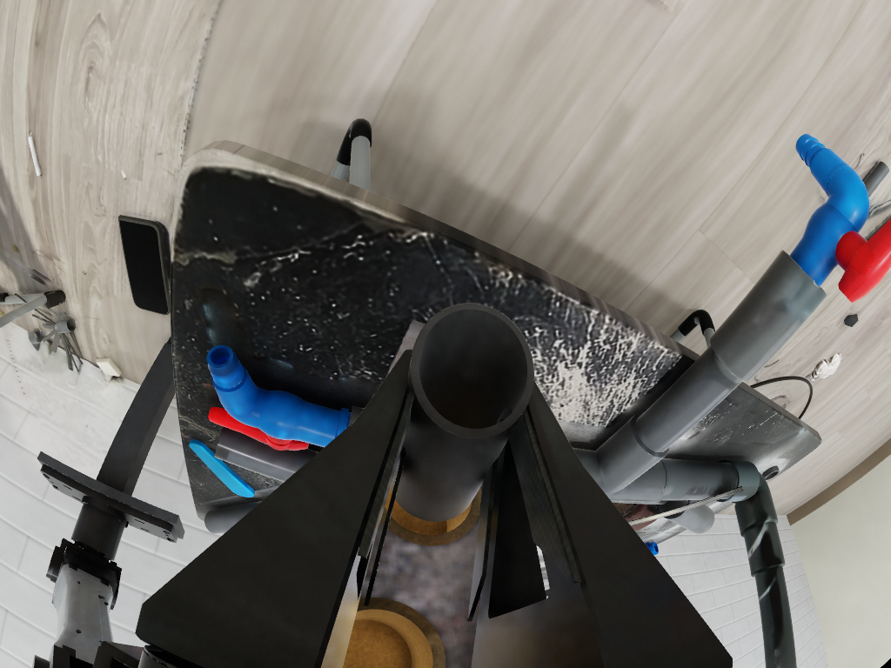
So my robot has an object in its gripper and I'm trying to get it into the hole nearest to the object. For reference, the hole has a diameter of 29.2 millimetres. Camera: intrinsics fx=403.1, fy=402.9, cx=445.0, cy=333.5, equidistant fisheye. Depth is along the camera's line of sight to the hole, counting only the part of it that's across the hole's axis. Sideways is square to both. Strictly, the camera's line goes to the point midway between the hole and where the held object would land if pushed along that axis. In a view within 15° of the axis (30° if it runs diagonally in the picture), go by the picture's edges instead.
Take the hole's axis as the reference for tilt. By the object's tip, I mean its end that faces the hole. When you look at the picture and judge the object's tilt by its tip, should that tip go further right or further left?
The tip should go further left.
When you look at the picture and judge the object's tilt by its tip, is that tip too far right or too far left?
The tip is too far right.
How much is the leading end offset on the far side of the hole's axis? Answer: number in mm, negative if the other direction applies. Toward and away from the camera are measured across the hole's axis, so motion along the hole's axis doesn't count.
+1.8
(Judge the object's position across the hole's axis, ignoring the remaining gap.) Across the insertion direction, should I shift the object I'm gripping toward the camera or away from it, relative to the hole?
I should shift it toward the camera.
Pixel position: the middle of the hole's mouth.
(427, 491)
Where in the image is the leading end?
(432, 482)
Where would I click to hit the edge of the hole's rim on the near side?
(406, 529)
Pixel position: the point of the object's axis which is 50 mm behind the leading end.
(471, 377)
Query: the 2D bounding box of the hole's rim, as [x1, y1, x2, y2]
[381, 451, 471, 535]
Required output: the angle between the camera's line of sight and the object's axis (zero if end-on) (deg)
28°
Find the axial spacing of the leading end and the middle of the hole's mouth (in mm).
3.9 mm
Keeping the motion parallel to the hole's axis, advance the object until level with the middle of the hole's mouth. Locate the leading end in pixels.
(430, 487)
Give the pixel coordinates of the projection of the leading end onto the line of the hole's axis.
(430, 486)
